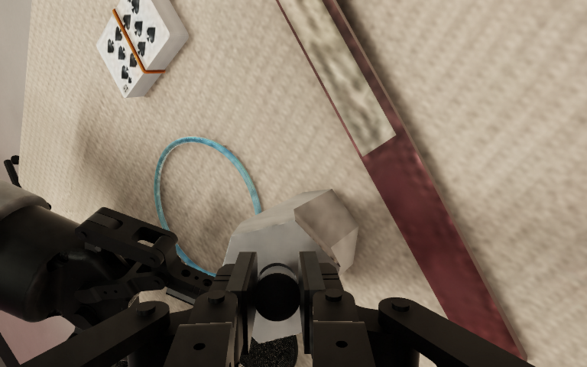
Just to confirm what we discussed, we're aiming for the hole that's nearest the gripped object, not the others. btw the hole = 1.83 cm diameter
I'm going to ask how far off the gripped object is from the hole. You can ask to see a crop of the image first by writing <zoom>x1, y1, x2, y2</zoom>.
<zoom>200, 230, 320, 350</zoom>
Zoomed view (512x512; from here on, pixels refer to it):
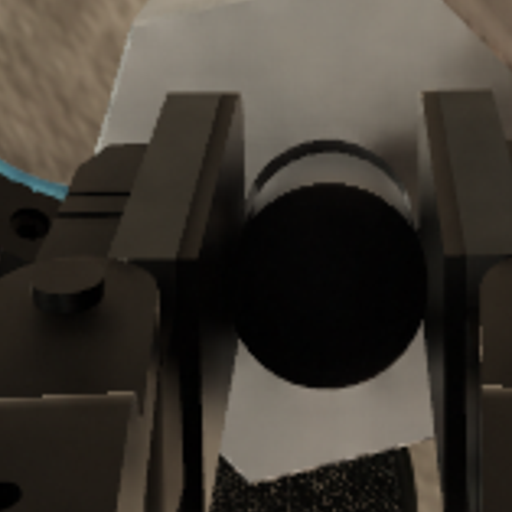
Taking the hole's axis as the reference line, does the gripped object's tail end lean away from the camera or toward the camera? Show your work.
Leading end at [329, 236]
30 mm back along its center line: [328, 285]
If it were straight, that would be at [322, 345]
The difference has a component of 58.4 px toward the camera
At about 11.3 px/mm, that's 58.4 / 11.3 = 5.2 mm
Its tail end leans asin(5.2 / 30) = 10° that way, so its leading end points away from the camera
=> toward
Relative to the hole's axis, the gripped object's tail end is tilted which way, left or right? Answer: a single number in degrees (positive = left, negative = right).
0
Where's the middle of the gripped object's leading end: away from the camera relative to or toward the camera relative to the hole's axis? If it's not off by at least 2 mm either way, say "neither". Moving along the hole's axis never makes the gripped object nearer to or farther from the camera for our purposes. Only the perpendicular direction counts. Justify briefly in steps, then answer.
Leading end at [329, 236], hole at [327, 223]
Gap along the axis ≈ 4.9 mm
Pushed straight in, it lands at [330, 221]
Its miss has a component of 1.8 px toward the camera
Scale that way ≈ 9.11 px/mm
Offset = 1.8 / 9.11 = 0.2 mm
=> neither
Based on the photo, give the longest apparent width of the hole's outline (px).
170 px
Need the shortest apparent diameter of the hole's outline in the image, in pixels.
166 px
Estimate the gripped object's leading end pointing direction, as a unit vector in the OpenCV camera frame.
[-0.04, 0.12, 0.99]
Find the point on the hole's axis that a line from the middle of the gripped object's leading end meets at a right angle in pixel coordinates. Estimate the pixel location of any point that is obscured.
[326, 237]
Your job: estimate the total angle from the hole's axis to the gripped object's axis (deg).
10°
